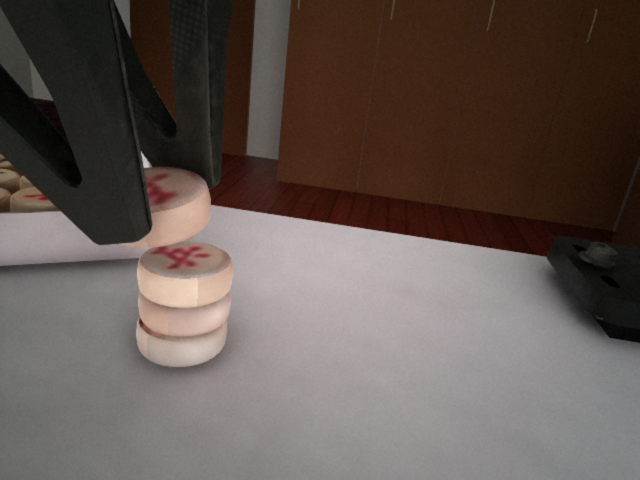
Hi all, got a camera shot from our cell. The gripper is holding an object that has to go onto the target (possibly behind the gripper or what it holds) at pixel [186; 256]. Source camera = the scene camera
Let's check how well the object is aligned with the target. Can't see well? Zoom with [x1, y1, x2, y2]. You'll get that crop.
[0, 70, 320, 390]
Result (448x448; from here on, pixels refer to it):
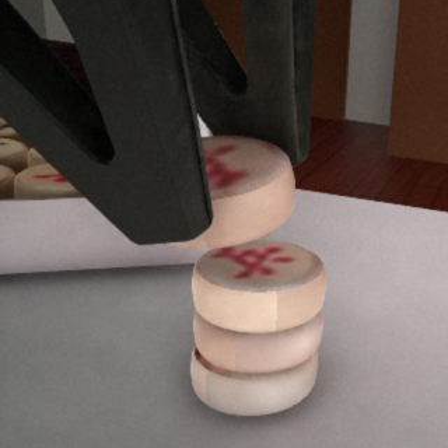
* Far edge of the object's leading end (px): x=221, y=180
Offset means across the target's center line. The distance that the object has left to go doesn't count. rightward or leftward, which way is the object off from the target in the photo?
leftward
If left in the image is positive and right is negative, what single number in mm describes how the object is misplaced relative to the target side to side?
+7.3 mm
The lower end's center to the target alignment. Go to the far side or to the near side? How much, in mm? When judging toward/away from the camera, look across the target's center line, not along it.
12.4 mm to the far side
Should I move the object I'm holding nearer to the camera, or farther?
I should move it farther.
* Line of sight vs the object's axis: 61 degrees
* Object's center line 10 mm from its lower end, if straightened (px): x=220, y=159
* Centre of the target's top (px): x=260, y=261
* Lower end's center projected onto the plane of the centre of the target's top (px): x=221, y=289
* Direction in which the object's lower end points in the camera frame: [-0.02, 0.85, 0.53]
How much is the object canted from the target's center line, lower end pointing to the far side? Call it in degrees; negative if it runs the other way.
8
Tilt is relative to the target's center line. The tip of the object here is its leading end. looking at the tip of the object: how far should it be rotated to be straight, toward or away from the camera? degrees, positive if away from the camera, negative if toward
-8°
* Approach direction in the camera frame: [-0.11, 0.92, 0.37]
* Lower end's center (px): x=220, y=213
